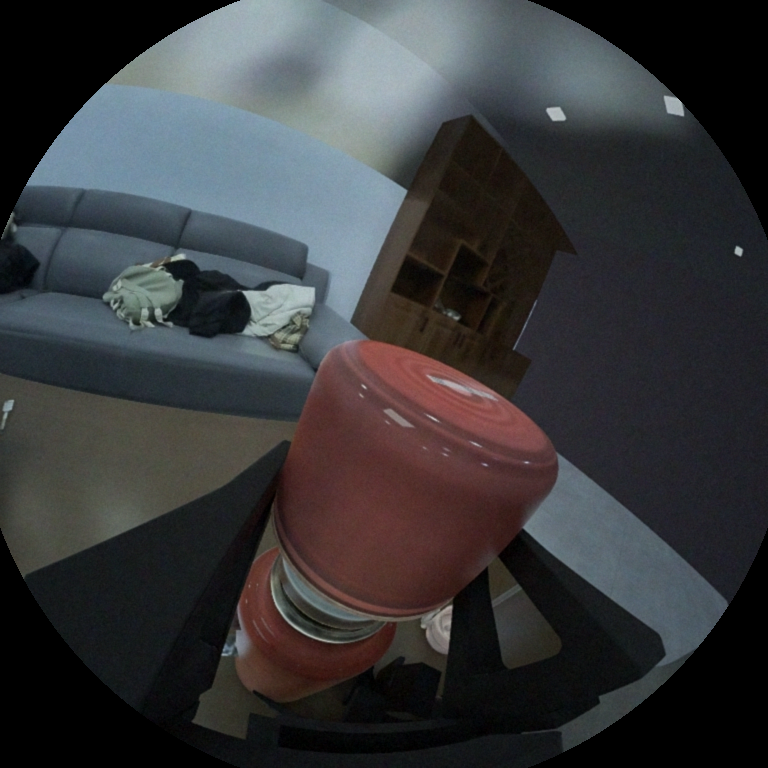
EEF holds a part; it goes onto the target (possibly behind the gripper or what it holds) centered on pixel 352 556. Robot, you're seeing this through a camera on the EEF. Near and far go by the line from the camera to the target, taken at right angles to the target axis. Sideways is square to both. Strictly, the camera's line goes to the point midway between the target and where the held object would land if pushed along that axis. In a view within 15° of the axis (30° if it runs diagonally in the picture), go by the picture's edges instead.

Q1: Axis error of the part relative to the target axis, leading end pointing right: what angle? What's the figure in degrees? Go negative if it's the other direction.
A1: 0
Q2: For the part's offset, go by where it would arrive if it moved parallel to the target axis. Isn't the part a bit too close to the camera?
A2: Yes
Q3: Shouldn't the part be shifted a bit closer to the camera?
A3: No
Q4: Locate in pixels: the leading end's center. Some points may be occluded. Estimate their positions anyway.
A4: (376, 526)
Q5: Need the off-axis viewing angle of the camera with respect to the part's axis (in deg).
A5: 46 degrees
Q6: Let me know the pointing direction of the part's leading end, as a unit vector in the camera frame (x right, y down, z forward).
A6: [-0.39, 0.87, 0.30]
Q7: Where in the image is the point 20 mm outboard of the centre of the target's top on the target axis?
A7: (372, 525)
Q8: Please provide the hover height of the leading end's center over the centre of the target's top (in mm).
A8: 24.9 mm
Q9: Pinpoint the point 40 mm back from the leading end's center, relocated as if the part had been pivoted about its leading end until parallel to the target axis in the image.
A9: (439, 420)
